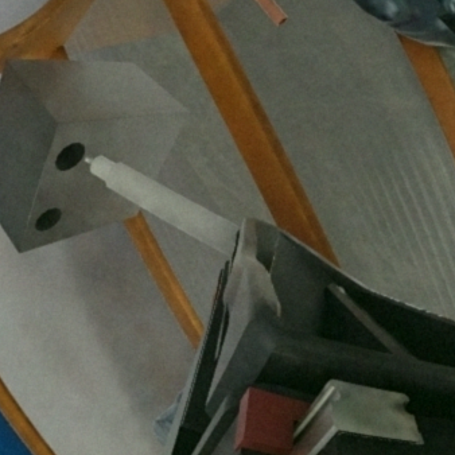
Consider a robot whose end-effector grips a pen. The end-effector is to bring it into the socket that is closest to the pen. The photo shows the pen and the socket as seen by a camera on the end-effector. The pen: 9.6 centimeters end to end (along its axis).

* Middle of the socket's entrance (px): (70, 157)
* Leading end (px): (85, 157)
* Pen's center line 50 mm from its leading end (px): (201, 223)
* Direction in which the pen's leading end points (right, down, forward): [-0.86, -0.40, 0.32]
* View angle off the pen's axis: 56°
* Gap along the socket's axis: 9 mm
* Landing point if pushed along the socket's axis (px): (72, 142)
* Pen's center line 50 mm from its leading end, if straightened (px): (176, 255)
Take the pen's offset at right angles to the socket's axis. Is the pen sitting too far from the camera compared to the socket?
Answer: No
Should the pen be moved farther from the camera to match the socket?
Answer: Yes
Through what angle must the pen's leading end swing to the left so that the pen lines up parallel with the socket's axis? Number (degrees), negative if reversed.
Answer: -15
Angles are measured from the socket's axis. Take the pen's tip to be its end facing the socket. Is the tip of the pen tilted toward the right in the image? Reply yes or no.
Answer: no
